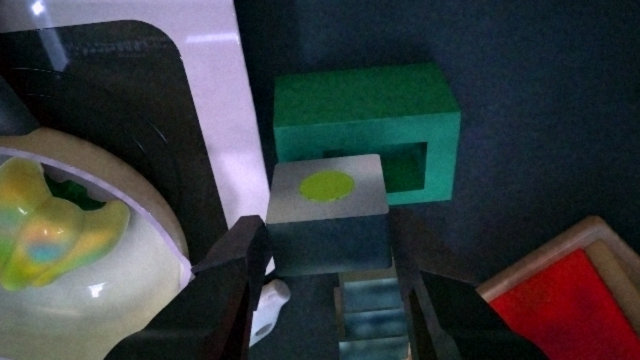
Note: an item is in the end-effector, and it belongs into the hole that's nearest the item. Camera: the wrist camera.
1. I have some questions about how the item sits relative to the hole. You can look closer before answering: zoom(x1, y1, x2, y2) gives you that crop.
zoom(150, 0, 480, 330)
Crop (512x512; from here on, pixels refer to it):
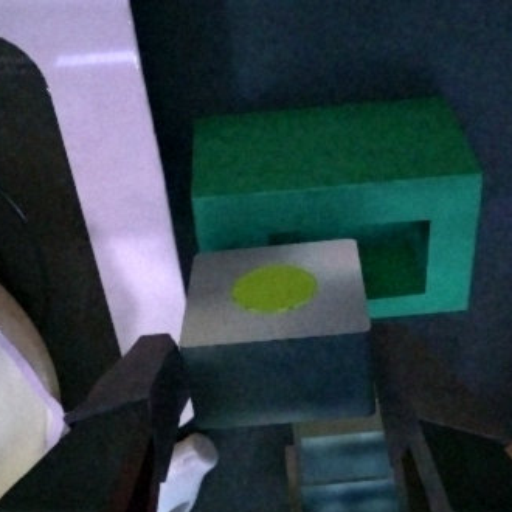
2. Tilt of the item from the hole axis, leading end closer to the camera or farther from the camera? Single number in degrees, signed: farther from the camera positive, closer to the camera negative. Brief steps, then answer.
If it were straight, the item would be seen about 39° from end-on
It's seen about 32° from end-on
Its rear end leans 39 - 32 = 7° closer to the camera, so its leading end points farther from the camera
=> 7
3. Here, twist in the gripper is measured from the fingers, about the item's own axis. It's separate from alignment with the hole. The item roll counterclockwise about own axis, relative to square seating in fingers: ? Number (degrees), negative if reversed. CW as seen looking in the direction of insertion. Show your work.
Across its leading end, its midline runs from (202, 291) to (358, 277)
Square in the fingers, that would run from (201, 284) to (358, 284)
So it's rolled about 6° counterclockwise
=> 6
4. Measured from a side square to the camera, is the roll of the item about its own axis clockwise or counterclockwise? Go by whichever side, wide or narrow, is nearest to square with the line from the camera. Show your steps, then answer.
Across its leading end, its midline runs from (202, 291) to (358, 277)
Square to the camera, that would run from (201, 284) to (358, 284)
So it's rolled about 6° counterclockwise
=> counterclockwise
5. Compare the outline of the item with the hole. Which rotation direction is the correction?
Clockwise
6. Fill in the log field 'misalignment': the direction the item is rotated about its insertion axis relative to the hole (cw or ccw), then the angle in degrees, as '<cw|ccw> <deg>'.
ccw 3
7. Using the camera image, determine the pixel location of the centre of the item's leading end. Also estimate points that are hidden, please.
(279, 284)
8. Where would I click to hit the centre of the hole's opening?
(349, 265)
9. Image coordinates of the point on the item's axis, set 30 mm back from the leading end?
(279, 361)
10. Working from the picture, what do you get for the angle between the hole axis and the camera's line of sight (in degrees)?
38°
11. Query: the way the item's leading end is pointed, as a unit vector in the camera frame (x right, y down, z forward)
[0.02, -0.52, 0.85]
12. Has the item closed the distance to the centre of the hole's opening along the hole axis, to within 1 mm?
no
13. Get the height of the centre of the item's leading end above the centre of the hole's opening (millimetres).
6.6 mm
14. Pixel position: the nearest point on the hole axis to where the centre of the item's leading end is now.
(352, 281)
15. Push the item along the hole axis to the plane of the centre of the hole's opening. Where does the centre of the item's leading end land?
(277, 267)
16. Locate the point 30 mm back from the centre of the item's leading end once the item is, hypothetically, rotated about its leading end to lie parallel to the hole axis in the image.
(289, 372)
